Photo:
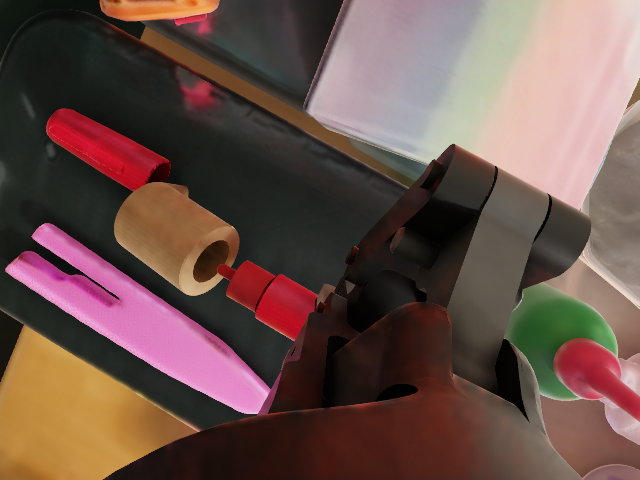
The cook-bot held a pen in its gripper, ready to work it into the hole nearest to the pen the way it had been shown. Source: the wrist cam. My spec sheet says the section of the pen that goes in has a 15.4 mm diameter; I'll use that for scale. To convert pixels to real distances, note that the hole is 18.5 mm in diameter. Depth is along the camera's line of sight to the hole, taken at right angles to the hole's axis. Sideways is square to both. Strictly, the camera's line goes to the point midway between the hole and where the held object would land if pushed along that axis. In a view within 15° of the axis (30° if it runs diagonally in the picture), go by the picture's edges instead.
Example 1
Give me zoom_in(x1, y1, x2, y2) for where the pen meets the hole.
zoom_in(140, 200, 320, 380)
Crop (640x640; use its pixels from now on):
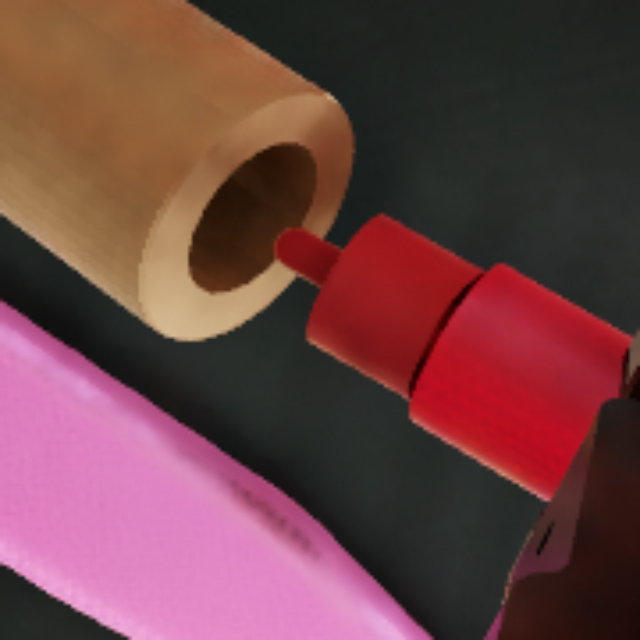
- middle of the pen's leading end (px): [278, 238]
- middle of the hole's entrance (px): [254, 218]
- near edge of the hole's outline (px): [215, 191]
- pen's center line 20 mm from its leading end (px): [439, 331]
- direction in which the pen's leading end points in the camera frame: [-0.86, -0.47, 0.17]
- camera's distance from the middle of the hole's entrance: 19.3 cm
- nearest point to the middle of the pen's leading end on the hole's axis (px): [273, 231]
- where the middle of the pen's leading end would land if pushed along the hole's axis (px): [259, 225]
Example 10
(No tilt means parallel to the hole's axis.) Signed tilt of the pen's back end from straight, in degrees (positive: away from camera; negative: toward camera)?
+11.6°
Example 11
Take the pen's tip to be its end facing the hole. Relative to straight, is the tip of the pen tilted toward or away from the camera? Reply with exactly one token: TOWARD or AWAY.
TOWARD
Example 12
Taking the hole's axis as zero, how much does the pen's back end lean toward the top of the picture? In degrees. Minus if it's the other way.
4.6
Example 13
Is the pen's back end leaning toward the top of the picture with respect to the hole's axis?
yes
